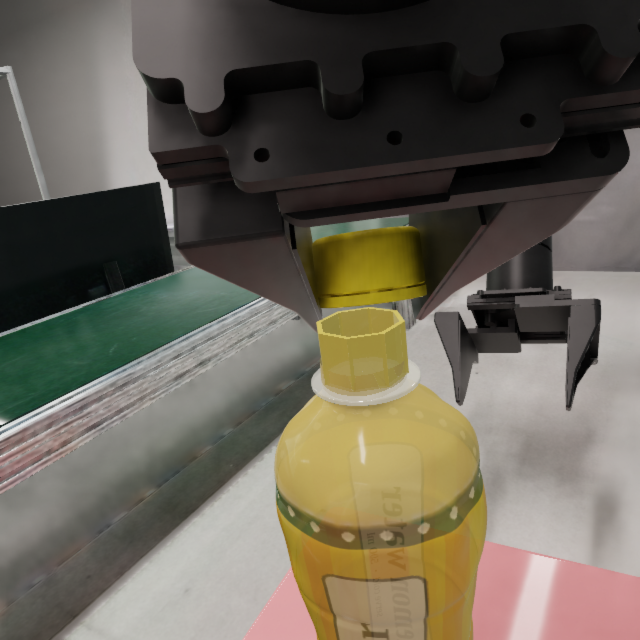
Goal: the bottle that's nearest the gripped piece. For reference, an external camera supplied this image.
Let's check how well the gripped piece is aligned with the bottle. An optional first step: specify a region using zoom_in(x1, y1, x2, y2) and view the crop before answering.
zoom_in(280, 200, 470, 390)
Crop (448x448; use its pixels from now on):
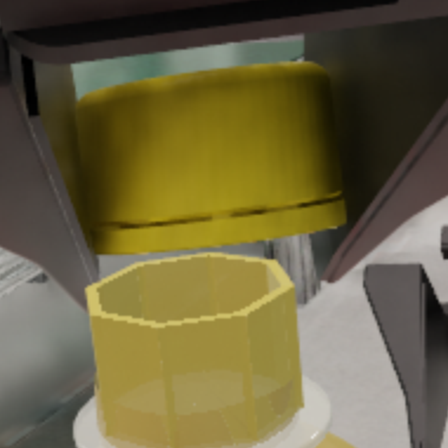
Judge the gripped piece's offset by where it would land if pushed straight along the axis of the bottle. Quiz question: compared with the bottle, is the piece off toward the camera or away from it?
Away from it
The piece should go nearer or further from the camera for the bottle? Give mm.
Nearer, 4 mm.
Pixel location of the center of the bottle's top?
(186, 286)
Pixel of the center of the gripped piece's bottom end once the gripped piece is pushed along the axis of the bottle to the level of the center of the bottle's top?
(221, 271)
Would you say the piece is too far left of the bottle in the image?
No
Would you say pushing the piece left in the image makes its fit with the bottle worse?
No
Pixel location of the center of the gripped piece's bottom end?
(217, 237)
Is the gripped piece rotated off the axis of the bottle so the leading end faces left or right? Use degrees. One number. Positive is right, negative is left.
1
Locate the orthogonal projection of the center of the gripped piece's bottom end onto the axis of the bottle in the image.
(182, 252)
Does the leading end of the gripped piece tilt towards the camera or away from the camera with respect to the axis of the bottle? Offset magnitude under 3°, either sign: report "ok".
Towards
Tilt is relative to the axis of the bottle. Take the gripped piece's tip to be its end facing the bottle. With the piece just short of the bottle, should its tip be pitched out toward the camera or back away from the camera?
Back away from the camera
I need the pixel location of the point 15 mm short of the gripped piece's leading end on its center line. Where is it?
(203, 117)
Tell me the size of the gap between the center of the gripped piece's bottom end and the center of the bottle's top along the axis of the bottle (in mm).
5 mm
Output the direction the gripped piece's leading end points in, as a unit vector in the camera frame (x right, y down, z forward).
[0.13, 0.99, 0.09]
